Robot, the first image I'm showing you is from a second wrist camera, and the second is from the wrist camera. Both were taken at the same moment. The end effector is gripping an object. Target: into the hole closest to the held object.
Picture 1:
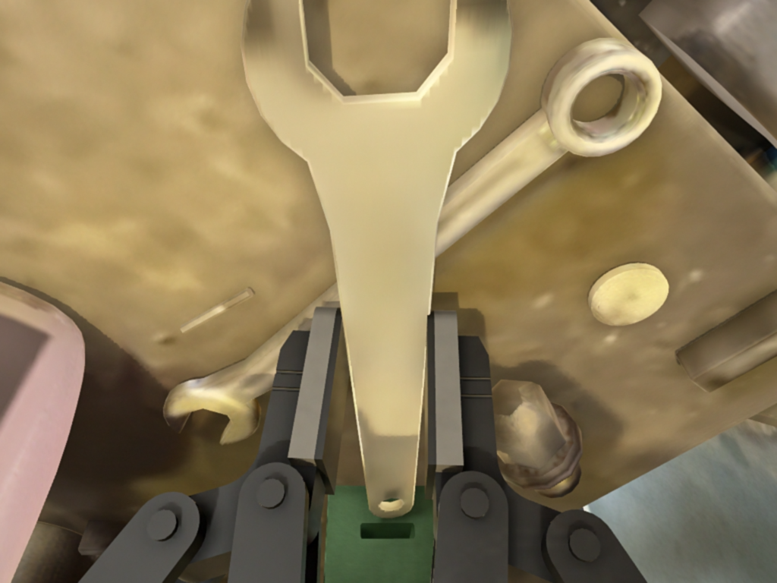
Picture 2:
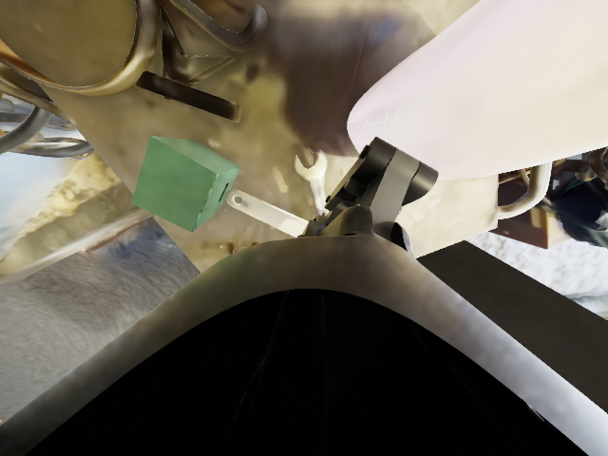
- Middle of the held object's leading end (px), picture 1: (391, 514)
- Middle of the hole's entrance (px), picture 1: (387, 530)
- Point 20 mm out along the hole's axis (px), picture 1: (391, 502)
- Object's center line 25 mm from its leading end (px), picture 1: (390, 476)
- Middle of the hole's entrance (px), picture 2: (223, 193)
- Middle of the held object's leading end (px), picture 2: (226, 194)
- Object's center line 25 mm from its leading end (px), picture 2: (255, 208)
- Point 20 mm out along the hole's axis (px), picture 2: (247, 206)
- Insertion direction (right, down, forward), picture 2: [-0.84, -0.48, -0.24]
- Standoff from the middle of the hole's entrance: 1.3 mm
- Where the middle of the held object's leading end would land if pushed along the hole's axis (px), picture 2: (224, 193)
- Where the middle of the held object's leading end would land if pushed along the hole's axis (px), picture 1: (391, 516)

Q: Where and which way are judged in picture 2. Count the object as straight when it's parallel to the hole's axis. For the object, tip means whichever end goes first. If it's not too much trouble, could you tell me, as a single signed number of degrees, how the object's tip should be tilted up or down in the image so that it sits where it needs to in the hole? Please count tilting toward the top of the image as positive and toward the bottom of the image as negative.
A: +4°

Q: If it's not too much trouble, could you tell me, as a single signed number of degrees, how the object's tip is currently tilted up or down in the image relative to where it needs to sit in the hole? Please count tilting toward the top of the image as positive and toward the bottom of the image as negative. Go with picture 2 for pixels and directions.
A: -4°

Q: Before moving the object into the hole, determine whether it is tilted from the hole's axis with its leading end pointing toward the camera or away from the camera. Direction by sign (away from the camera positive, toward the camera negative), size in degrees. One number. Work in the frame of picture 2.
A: 1

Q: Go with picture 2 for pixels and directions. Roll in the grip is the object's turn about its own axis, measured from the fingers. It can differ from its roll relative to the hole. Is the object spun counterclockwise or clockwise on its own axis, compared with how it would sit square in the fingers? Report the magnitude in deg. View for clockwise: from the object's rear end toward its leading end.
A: Counterclockwise, 9°

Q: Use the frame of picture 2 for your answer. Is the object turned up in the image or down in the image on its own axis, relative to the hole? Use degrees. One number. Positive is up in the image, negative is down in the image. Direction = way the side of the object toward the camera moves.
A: -4

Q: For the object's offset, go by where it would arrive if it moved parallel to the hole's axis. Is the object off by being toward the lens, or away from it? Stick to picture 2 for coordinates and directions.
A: Away from the lens, 5.1 mm.

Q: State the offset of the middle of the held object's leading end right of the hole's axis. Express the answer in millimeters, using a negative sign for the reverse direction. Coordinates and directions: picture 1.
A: 0.5
